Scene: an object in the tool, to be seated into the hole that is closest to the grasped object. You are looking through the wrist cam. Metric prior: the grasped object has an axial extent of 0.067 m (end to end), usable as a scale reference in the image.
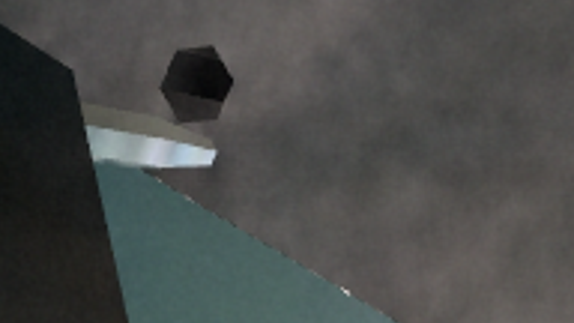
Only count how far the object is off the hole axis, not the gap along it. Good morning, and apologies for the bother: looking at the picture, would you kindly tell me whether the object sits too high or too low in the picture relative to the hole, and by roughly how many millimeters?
Too low, by 5.3 mm
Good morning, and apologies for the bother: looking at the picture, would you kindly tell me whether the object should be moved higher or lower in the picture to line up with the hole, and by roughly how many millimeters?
Higher, by 5.3 mm
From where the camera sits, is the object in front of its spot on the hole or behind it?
in front
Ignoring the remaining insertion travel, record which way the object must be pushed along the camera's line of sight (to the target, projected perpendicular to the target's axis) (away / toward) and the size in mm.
Away, 6.2 mm
